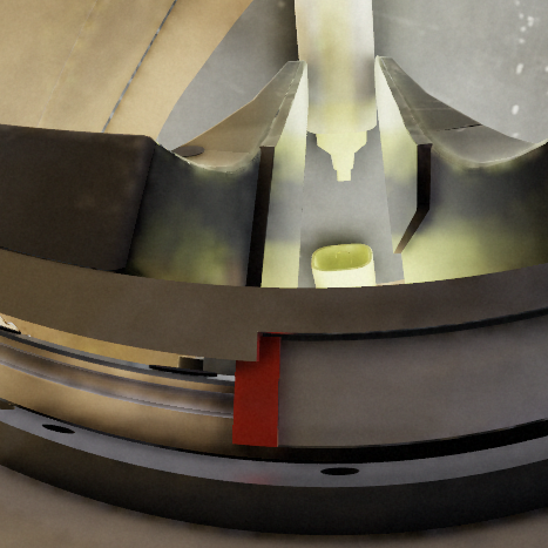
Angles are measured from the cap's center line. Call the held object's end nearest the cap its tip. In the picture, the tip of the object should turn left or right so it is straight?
right
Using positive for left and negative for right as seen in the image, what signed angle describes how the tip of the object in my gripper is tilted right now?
4°
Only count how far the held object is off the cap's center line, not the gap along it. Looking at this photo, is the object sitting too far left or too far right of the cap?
It's sitting too far right.
